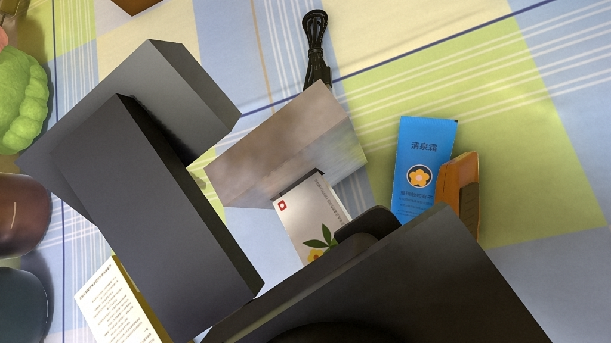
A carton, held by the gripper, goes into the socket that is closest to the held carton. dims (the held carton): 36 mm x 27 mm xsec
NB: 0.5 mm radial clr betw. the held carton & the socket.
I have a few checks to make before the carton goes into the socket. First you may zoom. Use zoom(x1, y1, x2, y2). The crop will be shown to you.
zoom(230, 130, 360, 260)
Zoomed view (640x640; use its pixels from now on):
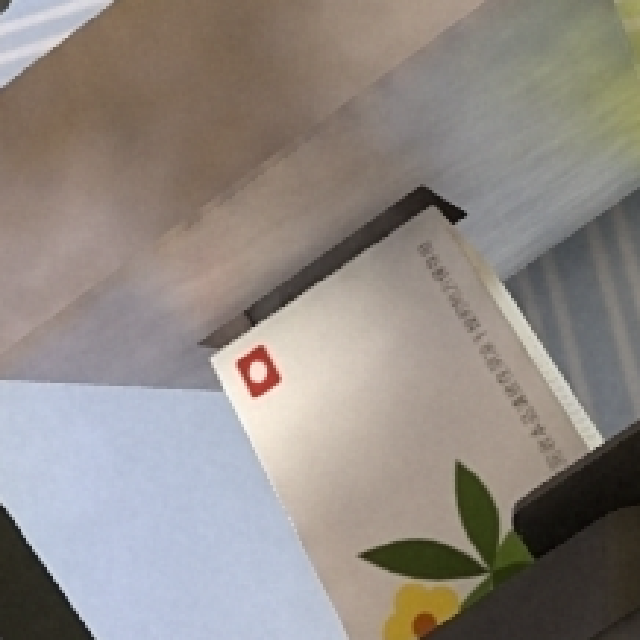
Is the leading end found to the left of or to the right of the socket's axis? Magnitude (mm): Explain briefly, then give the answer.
Leading end at (356, 309), socket at (339, 276)
Gap along the axis ≈ 5.4 mm
Pushed straight in, it lands at (336, 277)
Its miss has a component of 3.1 px to the left
Scale that way ≈ 7.18 px/mm
Offset = 3.1 / 7.18 = 0.4 mm
Final answer: Left, 0.4 mm
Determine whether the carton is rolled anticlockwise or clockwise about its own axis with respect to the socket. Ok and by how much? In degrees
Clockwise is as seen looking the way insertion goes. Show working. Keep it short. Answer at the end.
Across its leading end, its midline runs from (251, 381) to (464, 236)
Matched to the socket, that would run from (254, 382) to (462, 234)
So it's rolled about 3° clockwise
Final answer: Clockwise, 3°
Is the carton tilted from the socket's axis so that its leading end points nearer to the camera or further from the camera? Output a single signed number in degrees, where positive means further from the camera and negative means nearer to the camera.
13
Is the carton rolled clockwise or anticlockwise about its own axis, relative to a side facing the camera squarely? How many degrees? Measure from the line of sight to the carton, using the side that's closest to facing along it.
Anticlockwise, 10°
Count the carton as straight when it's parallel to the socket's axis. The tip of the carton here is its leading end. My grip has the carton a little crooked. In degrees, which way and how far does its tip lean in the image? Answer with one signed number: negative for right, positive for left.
-2°
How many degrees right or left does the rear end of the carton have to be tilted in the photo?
2° right.
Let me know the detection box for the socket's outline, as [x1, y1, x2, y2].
[194, 184, 469, 354]
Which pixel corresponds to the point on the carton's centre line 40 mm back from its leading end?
(500, 561)
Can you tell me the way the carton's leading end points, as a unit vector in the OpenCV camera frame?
[-0.45, -0.75, 0.49]
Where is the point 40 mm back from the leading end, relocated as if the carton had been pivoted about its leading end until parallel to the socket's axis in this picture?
(516, 562)
